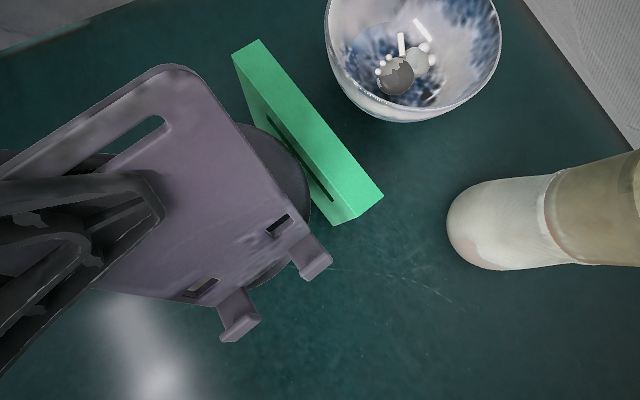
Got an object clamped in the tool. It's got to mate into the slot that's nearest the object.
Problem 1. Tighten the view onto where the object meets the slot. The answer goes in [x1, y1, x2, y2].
[40, 70, 370, 400]
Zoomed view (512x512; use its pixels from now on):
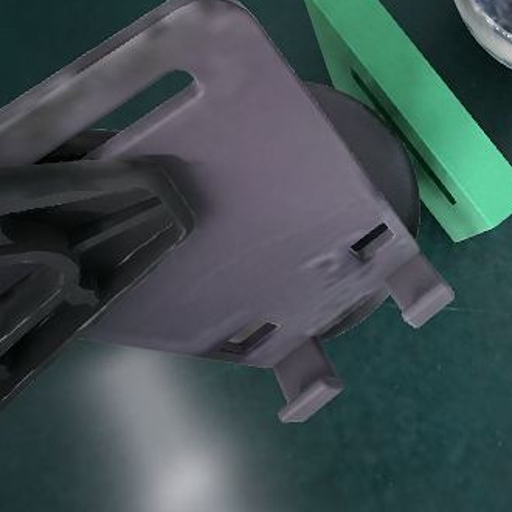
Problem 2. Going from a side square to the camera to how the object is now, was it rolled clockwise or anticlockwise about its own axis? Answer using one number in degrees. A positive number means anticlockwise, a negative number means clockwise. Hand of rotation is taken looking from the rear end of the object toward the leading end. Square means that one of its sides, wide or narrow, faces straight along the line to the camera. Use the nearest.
14
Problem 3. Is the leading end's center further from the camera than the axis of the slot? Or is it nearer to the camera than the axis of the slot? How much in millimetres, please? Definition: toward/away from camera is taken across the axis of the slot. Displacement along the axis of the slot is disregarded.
Can't tell exactly from this view: somewhere between 11 mm nearer and 1 mm further. A closer look or another angle would help.
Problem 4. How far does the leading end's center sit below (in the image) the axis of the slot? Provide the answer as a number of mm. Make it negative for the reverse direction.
-3
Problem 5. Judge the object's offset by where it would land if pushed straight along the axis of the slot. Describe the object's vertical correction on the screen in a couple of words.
Move it down
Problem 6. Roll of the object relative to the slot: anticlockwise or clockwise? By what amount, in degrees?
1° clockwise
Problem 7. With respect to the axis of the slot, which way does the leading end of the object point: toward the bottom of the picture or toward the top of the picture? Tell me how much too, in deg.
1° up
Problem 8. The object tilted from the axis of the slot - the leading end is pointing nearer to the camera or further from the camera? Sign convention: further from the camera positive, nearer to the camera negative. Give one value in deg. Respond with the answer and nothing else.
-4
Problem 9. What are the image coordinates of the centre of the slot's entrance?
(401, 136)
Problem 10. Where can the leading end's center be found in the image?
(394, 132)
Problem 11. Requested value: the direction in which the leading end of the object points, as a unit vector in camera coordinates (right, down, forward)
[0.78, -0.61, 0.11]
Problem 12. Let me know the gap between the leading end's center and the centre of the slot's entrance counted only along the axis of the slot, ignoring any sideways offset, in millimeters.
3
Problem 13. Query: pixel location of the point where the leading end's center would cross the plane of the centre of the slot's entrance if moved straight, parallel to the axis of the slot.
(401, 126)
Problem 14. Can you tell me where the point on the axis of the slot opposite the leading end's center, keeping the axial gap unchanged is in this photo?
(394, 141)
